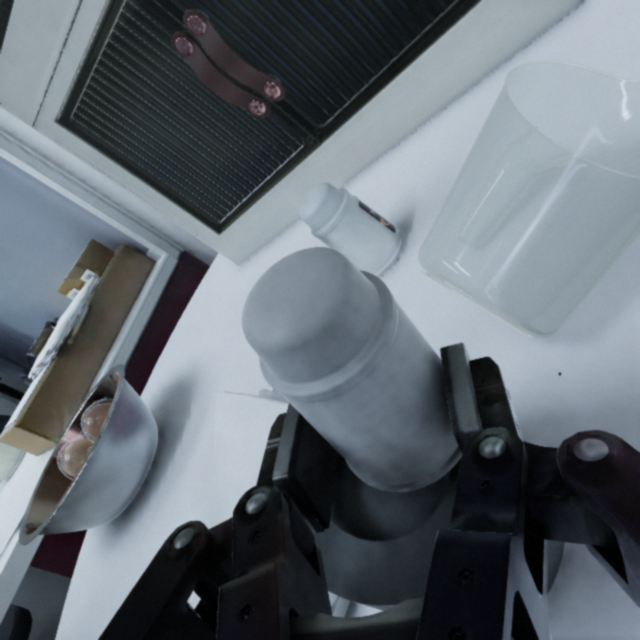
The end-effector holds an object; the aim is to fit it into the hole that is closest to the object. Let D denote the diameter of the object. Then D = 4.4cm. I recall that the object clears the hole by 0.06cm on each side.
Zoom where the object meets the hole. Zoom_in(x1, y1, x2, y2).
zoom_in(250, 230, 640, 620)
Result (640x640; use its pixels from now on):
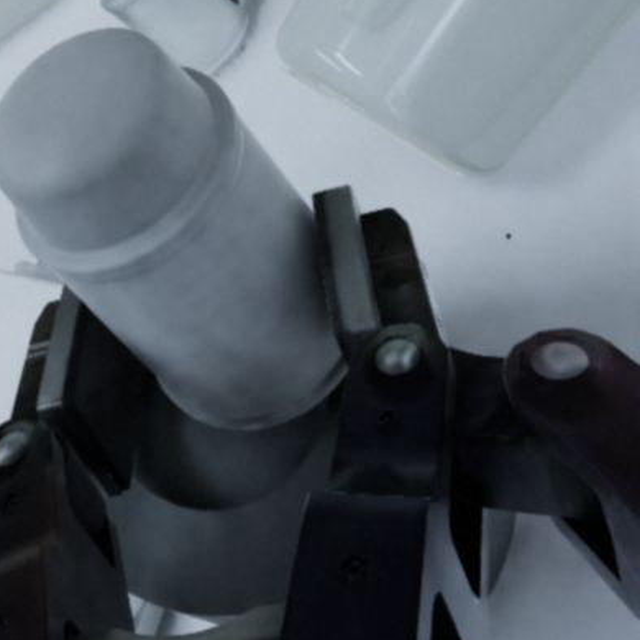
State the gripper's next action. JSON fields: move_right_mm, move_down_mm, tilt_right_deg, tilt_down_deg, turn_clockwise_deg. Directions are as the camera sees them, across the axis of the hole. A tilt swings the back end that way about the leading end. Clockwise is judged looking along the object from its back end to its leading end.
{"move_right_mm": -10.7, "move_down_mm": 10.3, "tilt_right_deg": 3, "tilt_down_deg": 5, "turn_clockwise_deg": 0}
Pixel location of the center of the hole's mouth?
(212, 384)
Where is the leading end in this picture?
(256, 319)
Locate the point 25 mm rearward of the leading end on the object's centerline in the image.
(200, 255)
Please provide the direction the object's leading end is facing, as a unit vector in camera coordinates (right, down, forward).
[0.50, 0.58, 0.65]
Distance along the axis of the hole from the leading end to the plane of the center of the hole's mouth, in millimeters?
2.3 mm
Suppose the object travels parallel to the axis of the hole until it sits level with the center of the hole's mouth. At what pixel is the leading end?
(260, 324)
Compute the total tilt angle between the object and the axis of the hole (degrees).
6.2
